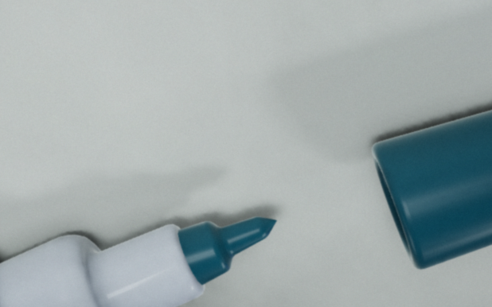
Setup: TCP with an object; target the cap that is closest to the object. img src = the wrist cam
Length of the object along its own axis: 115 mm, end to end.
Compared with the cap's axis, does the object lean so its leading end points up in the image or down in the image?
Up
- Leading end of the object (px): [277, 220]
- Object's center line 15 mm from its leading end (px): [170, 266]
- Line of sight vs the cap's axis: 87.1 deg
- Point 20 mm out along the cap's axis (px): [234, 258]
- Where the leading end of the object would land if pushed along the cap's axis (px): [383, 185]
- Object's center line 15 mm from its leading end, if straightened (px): [166, 256]
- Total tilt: 5.2 deg
